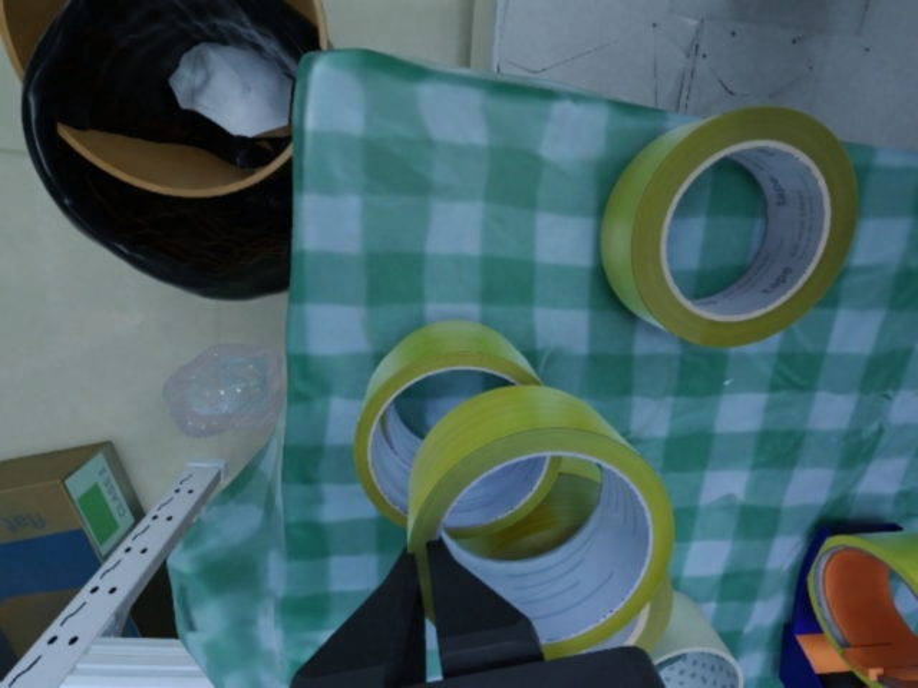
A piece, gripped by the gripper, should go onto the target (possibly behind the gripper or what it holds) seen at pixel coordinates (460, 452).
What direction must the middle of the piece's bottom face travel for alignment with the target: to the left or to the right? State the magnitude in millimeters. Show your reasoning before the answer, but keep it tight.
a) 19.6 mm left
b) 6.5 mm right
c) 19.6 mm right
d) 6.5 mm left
Leading end at (517, 487), target at (460, 452)
Gap along the axis ≈ 7.6 mm
Pushed straight on, it lands at (514, 476)
Its miss has a component of 45.0 px to the right
Scale that way ≈ 2.3 px/mm
Offset = 45.0 / 2.3 = 19.6 mm
So: a

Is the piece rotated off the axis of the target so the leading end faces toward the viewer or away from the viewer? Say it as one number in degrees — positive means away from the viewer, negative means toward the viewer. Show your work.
Leading end at (517, 487)
30 mm back along its center line: (536, 532)
If it were straight, that would be at (535, 536)
The difference has a component of 3.2 px toward the viewer
At about 2.25 px/mm, that's 3.2 / 2.25 = 1.4 mm
Its back end leans asin(1.4 / 30) = 3° that way, so its leading end points away from the viewer
So: 3

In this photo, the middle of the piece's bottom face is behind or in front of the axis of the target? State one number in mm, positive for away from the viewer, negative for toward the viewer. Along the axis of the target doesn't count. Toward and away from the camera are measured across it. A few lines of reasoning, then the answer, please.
Leading end at (517, 487), target at (460, 452)
Gap along the axis ≈ 7.6 mm
Pushed straight on, it lands at (514, 476)
Its miss has a component of 36.9 px away from the viewer
Scale that way ≈ 1.99 px/mm
Offset = 36.9 / 1.99 = 18.5 mm
So: 18.5
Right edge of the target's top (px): (563, 424)
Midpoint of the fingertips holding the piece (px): (424, 548)
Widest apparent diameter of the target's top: 212 px
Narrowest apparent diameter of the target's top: 186 px
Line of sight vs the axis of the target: 31°
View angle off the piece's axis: 34°
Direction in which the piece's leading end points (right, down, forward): [-0.10, -0.25, 0.96]
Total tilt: 3°
